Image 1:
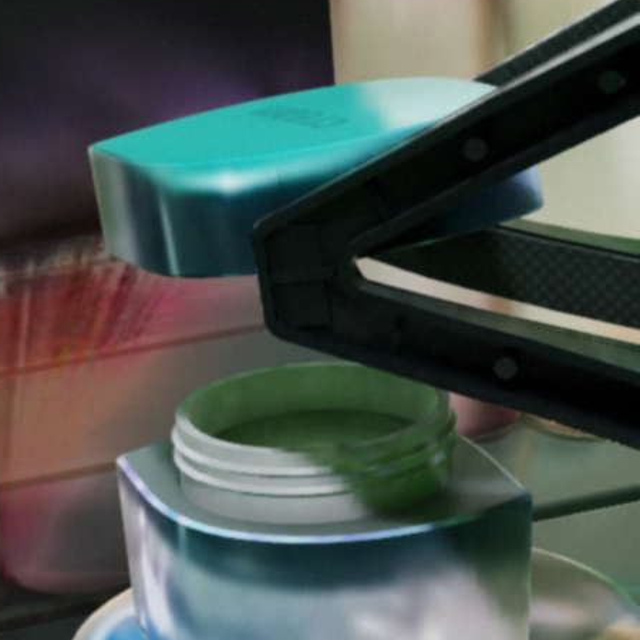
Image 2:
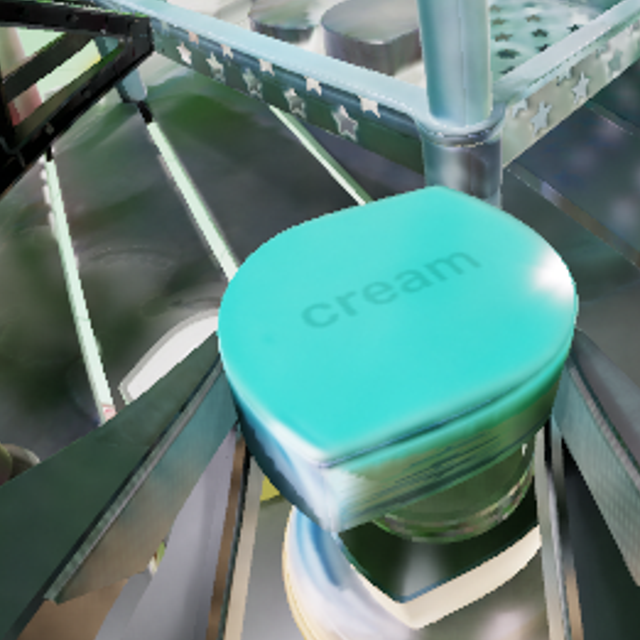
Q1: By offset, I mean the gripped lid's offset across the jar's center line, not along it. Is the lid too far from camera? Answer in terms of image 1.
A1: No
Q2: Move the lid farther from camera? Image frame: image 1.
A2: Yes
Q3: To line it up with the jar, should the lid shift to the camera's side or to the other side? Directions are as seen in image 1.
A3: the other side
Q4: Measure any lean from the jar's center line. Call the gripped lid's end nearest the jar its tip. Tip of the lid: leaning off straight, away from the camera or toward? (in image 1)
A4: Toward
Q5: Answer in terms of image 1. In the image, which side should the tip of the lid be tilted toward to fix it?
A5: Left
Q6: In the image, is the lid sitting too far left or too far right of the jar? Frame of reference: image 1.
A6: Right
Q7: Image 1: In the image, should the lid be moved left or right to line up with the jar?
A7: Left
